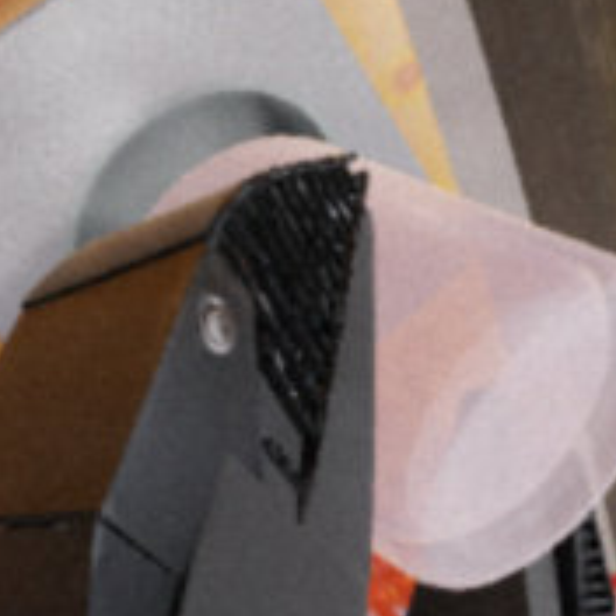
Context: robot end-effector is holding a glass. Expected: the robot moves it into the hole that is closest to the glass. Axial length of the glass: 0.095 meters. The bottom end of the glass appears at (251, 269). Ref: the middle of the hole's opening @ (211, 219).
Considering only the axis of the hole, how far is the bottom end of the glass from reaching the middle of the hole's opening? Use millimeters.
24.1 mm
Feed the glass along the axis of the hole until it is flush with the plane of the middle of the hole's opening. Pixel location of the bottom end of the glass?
(210, 235)
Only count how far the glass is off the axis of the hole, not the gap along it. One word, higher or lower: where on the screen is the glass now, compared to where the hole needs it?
lower
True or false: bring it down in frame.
False
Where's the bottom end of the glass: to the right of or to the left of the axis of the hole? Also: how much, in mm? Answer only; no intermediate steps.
Left, 0.2 mm
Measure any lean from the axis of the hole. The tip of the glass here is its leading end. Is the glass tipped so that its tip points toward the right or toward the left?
Its tip points toward the left.
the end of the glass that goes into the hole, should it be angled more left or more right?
right
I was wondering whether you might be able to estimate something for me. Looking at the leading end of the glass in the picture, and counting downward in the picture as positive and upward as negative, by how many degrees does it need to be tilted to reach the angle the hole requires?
-3°
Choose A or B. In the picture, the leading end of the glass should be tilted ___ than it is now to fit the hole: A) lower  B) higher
B
